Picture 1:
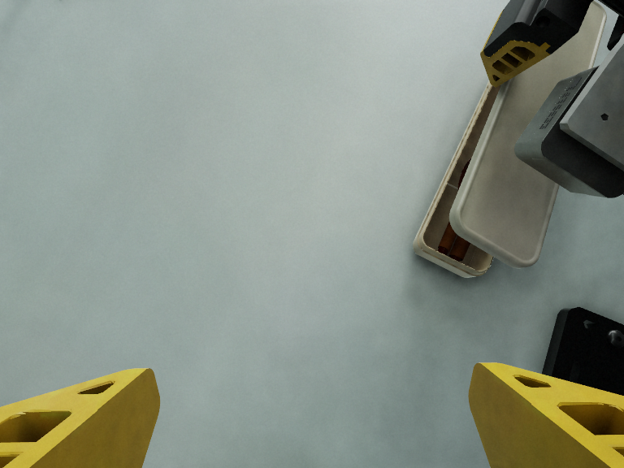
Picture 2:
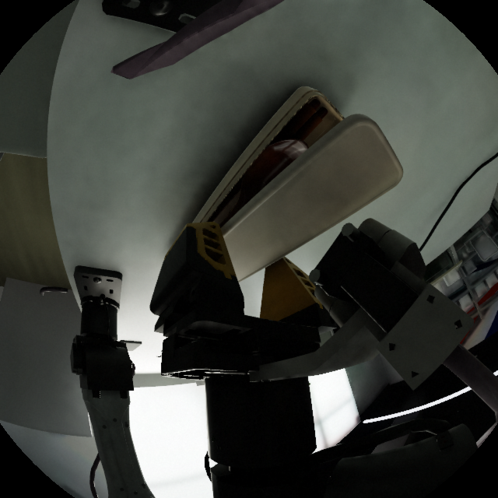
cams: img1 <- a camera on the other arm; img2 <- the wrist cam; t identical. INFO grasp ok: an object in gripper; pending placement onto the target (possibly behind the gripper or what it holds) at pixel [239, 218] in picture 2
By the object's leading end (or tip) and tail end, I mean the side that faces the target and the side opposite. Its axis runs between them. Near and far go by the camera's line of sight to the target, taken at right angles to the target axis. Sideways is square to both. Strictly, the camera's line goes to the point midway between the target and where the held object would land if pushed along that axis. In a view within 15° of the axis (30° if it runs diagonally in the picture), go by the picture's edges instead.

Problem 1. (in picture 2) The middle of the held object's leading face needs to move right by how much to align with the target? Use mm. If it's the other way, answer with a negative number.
-1
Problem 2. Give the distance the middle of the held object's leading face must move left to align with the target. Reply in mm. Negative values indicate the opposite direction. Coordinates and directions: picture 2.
1
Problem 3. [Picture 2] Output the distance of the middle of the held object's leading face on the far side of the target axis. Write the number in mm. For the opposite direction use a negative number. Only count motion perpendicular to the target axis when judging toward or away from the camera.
-2
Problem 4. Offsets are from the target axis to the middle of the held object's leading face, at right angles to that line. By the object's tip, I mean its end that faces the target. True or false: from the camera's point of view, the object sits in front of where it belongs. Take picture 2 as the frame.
True
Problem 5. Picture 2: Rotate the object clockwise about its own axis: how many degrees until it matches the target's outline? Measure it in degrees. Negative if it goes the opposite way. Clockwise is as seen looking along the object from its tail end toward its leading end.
-1
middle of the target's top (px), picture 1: (510, 124)
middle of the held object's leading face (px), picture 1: (536, 103)
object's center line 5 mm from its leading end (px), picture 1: (542, 99)
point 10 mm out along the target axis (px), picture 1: (518, 117)
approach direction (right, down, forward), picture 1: [-0.02, 0.23, 0.97]
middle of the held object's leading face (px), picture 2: (247, 244)
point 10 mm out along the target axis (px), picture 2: (241, 227)
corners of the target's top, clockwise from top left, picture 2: (317, 88), (356, 133), (203, 284), (165, 279)
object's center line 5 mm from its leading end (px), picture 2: (247, 250)
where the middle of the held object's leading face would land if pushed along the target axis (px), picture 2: (239, 217)
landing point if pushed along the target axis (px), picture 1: (511, 127)
